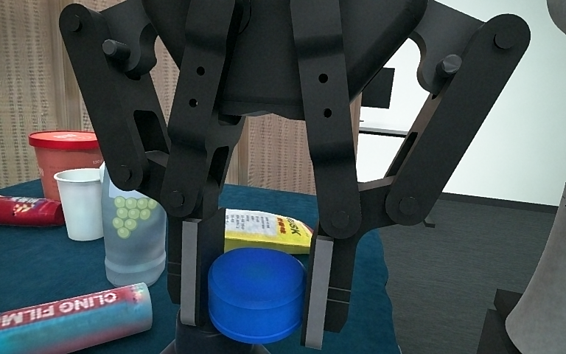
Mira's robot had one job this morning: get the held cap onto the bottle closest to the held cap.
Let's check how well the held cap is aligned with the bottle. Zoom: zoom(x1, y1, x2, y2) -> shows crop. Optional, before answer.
zoom(80, 44, 390, 354)
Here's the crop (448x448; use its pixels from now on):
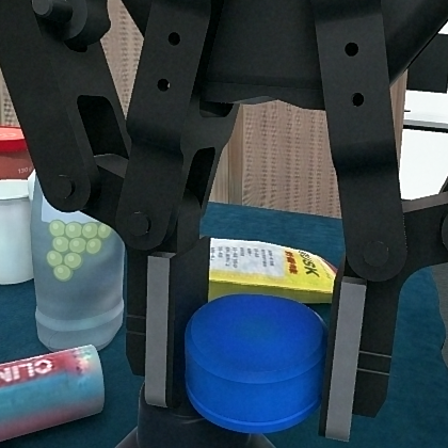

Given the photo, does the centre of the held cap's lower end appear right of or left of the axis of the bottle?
Right

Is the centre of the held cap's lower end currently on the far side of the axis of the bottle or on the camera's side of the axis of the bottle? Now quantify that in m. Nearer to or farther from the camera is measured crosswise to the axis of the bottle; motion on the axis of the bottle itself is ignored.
0.0059 m to the camera's side

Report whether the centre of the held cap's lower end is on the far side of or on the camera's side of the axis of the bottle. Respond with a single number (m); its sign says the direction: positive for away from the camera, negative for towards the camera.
-0.0059

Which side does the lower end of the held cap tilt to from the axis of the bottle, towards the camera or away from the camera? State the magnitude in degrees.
7.7° away

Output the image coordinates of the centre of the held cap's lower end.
(257, 377)

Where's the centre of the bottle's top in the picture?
(196, 384)

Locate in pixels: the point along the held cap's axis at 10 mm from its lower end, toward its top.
(258, 343)

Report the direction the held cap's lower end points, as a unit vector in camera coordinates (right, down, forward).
[-0.04, 0.93, 0.37]

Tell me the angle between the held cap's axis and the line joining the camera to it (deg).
48.3

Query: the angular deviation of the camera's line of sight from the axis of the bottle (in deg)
55.3

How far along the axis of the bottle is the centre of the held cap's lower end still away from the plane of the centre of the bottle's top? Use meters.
0.0062 m

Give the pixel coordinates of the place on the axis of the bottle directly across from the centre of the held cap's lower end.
(197, 362)

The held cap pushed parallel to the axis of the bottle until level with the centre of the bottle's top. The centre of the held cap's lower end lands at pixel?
(255, 399)

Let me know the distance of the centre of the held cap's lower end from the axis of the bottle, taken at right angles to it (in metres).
0.0161
